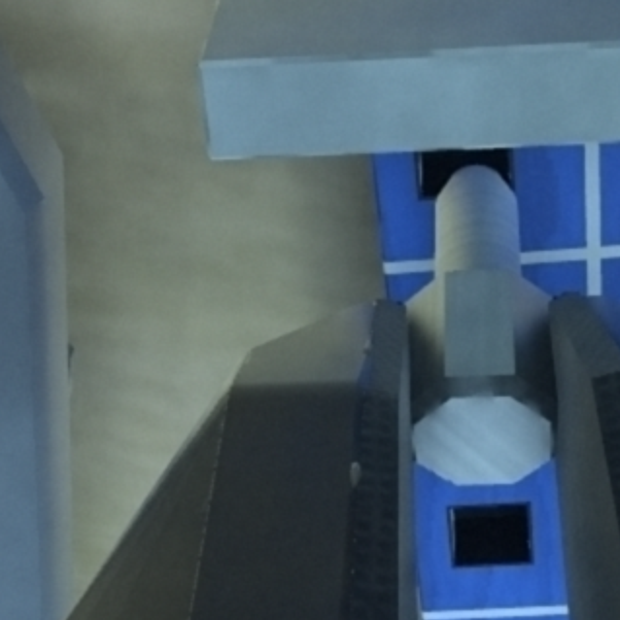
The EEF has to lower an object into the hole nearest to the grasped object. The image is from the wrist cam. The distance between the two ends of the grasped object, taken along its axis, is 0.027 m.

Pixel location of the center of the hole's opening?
(463, 153)

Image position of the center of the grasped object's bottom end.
(475, 183)

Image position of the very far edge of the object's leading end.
(477, 208)

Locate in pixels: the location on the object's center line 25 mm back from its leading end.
(481, 419)

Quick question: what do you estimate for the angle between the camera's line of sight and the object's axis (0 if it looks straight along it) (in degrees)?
40 degrees

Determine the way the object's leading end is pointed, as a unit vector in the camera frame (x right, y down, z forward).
[0.06, -0.72, 0.70]

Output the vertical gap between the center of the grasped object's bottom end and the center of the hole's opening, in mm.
11 mm

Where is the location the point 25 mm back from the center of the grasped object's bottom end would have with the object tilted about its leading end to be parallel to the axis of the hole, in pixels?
(488, 361)

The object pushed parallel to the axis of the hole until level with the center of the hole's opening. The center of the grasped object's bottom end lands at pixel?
(471, 124)

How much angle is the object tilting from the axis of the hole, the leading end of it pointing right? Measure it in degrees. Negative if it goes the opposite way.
2

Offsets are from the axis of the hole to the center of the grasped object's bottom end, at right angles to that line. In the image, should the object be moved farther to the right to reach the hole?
No

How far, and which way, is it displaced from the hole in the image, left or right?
1 mm right

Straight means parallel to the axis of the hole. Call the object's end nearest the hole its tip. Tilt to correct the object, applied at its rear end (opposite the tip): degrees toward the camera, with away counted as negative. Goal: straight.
12°

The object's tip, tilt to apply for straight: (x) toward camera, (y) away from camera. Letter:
y

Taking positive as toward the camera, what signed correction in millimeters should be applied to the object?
-3 mm

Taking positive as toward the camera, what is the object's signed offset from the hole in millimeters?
+3 mm
